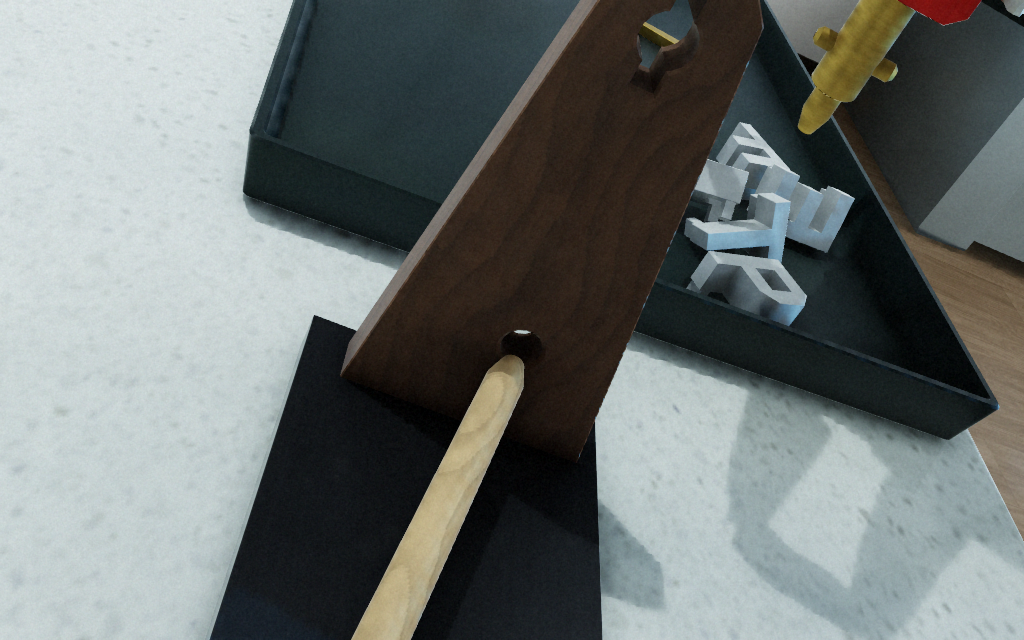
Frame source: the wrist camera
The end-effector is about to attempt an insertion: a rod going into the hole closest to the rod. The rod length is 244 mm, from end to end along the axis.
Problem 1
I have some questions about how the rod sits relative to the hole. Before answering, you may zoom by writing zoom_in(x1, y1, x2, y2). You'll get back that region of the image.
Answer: zoom_in(450, 340, 600, 490)
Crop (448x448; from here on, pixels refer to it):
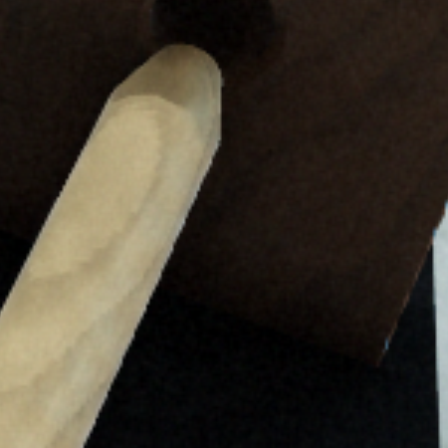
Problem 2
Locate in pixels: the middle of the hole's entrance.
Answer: [213, 27]
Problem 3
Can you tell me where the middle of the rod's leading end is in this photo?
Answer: [186, 74]
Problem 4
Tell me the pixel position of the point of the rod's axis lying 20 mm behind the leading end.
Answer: [102, 249]
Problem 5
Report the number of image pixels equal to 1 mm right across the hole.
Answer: 14.6
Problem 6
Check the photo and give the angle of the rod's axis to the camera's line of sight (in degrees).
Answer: 38
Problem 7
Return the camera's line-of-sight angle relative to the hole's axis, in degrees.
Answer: 38
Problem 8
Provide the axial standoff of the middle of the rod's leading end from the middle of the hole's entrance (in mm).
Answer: 2
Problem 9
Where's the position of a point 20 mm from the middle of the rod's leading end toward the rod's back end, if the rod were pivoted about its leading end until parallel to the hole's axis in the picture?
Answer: [173, 272]
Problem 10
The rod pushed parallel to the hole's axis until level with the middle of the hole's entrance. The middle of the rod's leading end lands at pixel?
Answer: [187, 56]
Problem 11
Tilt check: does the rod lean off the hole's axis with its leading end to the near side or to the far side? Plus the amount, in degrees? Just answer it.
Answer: 3° to the far side
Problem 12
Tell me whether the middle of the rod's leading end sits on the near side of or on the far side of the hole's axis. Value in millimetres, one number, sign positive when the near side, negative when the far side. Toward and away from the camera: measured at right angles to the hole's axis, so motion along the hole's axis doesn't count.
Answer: -3
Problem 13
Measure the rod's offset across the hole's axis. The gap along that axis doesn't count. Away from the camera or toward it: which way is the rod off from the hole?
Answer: away
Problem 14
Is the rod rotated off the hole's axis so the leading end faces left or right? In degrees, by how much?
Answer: 13° right
